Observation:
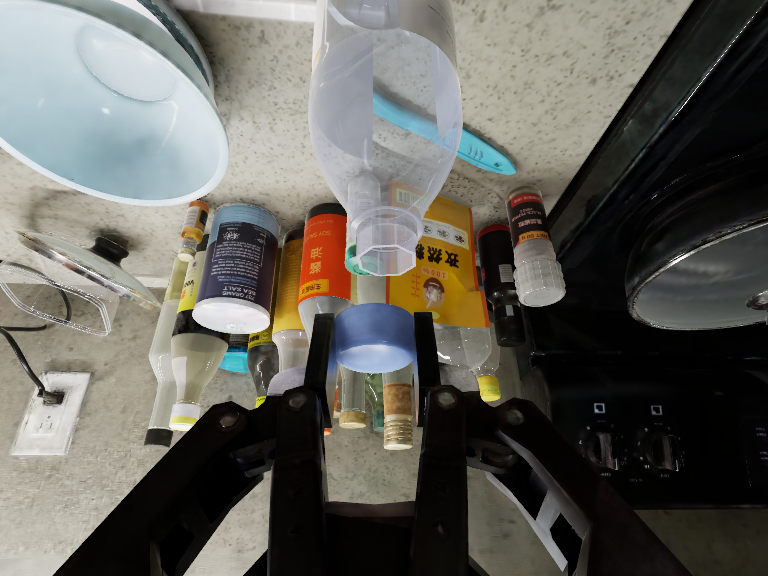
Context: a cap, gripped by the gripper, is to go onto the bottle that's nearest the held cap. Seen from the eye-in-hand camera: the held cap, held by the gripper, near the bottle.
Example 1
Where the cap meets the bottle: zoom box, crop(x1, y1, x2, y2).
crop(290, 220, 480, 410)
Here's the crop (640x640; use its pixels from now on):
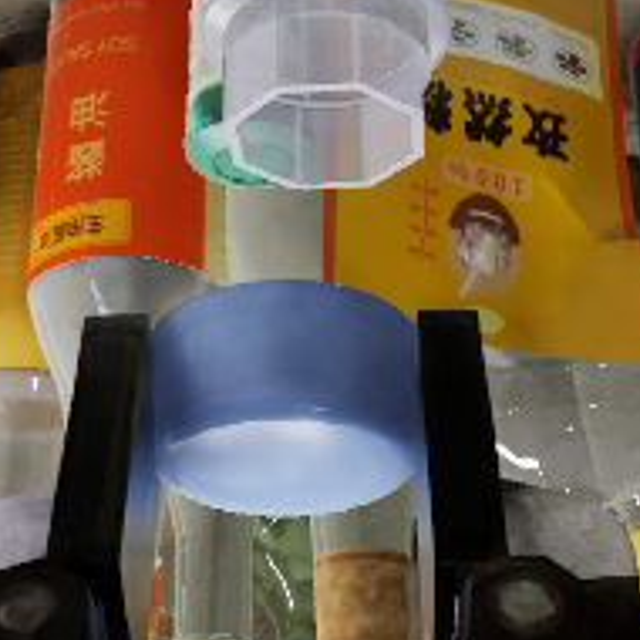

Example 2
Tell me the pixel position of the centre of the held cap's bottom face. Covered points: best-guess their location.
(285, 348)

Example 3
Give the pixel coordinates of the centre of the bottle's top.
(325, 139)

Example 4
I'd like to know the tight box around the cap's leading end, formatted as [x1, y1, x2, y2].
[148, 277, 421, 409]

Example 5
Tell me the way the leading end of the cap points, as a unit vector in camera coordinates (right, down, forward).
[-0.01, -0.84, 0.55]

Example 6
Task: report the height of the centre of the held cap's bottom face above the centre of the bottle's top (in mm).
29

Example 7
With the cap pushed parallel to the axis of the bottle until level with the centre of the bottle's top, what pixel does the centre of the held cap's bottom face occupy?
(285, 138)

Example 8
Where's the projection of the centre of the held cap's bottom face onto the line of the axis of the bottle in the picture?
(328, 348)

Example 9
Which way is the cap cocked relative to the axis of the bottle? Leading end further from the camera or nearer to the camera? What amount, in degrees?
5 deg further

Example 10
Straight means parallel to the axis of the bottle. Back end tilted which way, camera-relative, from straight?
Toward the camera.

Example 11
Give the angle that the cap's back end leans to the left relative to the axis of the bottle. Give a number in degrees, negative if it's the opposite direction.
0

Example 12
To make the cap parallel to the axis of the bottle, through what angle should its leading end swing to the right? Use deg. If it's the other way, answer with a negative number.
0

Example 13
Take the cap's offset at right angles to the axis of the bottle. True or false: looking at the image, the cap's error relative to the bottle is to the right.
False

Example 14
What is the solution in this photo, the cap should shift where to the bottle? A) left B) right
B
